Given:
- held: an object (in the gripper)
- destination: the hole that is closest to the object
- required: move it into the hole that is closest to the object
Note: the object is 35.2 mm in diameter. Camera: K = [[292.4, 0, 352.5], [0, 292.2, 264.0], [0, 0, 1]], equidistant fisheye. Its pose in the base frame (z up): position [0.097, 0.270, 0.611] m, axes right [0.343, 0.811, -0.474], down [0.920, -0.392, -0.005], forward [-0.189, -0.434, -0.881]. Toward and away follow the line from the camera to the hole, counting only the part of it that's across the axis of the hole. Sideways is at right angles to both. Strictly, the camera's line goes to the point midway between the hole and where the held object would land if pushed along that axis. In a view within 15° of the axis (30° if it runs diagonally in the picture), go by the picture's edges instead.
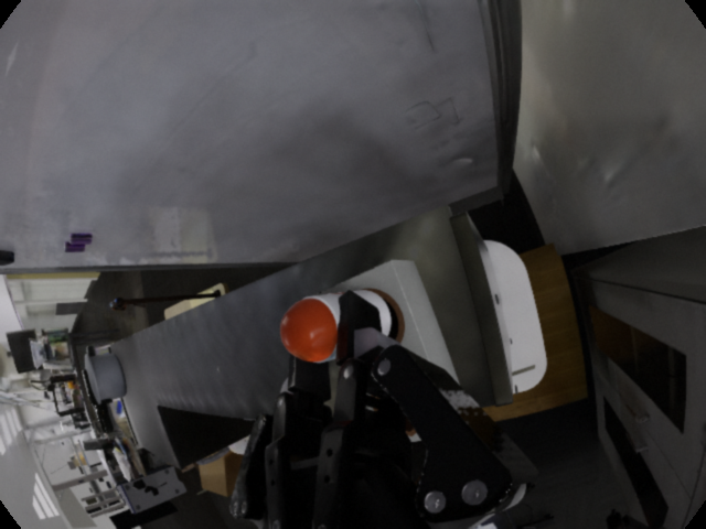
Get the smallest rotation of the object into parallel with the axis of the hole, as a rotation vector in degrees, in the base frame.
[-5, 5, 0]

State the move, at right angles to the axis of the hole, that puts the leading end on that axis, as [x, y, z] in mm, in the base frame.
[3.6, -0.5, 0.0]

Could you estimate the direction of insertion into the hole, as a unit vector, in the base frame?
[0.00, 0.00, -1.00]

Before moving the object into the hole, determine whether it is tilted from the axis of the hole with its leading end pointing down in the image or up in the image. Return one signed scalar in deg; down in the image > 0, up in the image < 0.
5

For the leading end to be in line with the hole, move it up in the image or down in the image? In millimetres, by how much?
down, 3.6 mm

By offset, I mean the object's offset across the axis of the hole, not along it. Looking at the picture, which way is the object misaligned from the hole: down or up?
Up

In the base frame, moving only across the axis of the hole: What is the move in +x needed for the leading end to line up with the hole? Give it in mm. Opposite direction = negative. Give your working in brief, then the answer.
Move down in the image ≈ 3.6 mm, along [1.00, 0.03, 0.00]
Move away from the camera ≈ 0.6 mm, along [0.03, -1.00, 0.00]
x: 3.6 × 1.0 + 0.6 × 0.03 = 3.6 mm
Answer: 3.6

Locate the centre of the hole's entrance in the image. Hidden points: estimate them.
(369, 324)

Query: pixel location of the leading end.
(366, 319)

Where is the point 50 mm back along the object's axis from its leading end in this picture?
(306, 331)

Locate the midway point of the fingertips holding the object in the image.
(335, 318)

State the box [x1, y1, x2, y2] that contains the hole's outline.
[343, 294, 398, 353]

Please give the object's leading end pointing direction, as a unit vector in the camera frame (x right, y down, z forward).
[0.57, 0.05, 0.82]

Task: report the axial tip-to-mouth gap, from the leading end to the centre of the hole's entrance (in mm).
3.3 mm

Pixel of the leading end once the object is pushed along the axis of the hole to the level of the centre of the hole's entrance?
(368, 318)

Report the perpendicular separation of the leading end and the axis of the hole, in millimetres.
3.6 mm
